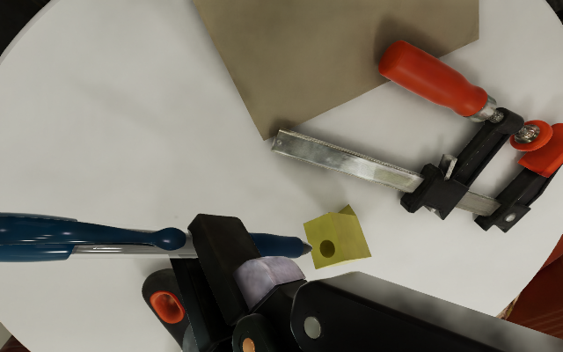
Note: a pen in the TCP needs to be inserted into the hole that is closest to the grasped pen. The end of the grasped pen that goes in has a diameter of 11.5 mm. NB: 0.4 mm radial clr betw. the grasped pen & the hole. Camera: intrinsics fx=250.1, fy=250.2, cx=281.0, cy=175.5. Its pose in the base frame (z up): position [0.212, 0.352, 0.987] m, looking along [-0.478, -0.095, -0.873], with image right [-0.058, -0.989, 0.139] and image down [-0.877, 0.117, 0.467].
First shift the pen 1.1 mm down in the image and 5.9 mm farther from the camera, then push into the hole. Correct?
No. Tilt the pen's rear end 2.8° down in the image and 3.1° farther from the camera, pivoting on its leading end. Then make that move, and push it straight in.
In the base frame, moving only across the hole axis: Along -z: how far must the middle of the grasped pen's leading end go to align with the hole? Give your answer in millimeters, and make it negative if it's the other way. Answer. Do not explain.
2.3
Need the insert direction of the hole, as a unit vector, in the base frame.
[-0.55, -0.69, -0.47]
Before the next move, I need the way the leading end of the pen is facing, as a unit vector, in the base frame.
[-0.61, -0.65, -0.46]
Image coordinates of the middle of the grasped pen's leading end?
[309, 248]
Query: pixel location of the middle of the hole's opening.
[327, 248]
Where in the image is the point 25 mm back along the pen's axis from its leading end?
[284, 246]
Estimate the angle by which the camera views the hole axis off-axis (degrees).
30.6
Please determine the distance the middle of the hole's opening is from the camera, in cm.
18.5 cm
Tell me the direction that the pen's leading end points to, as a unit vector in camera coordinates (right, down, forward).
[0.61, 0.24, 0.76]
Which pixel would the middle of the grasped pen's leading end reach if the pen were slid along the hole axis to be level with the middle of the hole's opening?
[334, 246]
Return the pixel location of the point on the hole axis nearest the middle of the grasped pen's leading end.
[302, 250]
